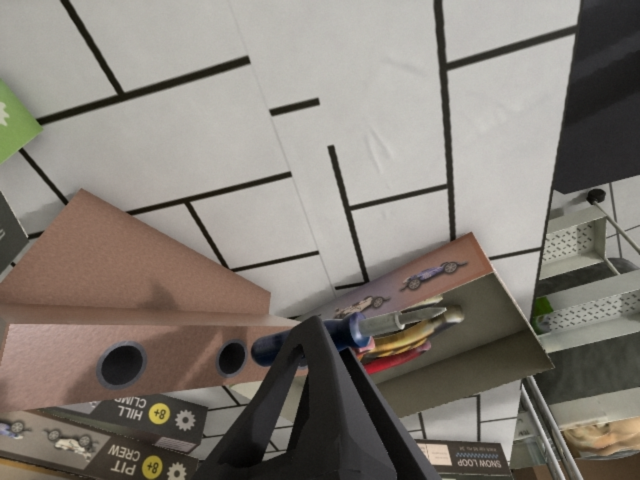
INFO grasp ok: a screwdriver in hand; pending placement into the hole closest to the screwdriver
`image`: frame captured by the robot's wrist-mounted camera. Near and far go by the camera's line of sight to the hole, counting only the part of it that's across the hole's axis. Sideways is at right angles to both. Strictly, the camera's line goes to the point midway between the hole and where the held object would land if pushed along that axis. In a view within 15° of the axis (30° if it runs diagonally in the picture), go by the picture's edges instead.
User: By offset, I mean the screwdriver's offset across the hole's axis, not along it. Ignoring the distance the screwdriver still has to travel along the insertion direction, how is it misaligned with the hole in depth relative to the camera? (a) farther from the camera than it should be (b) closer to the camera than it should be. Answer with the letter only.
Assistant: a
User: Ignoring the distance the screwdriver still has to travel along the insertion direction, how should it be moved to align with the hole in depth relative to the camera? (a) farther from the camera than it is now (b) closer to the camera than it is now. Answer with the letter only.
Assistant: b
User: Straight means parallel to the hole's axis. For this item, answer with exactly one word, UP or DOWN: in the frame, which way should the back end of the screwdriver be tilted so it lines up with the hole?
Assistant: DOWN
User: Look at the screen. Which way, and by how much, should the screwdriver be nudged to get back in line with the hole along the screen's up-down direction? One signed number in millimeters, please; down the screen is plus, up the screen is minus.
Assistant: +6.4 mm
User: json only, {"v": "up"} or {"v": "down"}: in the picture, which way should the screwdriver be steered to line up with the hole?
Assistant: {"v": "down"}
